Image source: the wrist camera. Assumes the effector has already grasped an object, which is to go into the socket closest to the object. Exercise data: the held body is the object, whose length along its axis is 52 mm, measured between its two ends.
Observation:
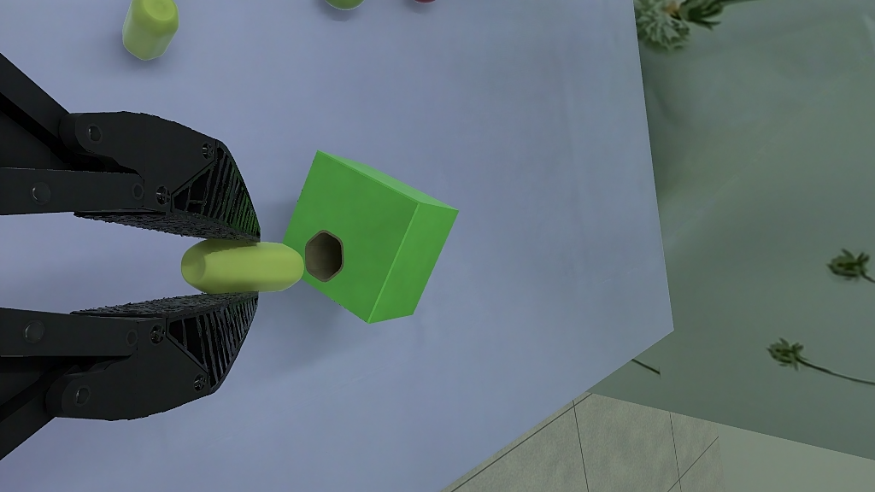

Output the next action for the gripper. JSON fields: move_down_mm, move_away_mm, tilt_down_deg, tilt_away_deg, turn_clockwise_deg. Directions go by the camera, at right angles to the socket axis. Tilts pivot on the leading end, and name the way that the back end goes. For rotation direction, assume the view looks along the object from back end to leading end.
{"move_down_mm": -5.2, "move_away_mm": 3.0, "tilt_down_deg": 2, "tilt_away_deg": 3, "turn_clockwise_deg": 0}

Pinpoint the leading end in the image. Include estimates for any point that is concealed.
(292, 267)

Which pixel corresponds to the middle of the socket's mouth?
(323, 256)

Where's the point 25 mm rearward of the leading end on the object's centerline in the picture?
(251, 266)

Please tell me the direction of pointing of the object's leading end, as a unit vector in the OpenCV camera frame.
[0.40, 0.05, 0.92]

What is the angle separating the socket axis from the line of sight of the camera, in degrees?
39

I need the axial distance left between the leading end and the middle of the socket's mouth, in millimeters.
25.3

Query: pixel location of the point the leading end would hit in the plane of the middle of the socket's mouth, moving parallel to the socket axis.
(328, 266)
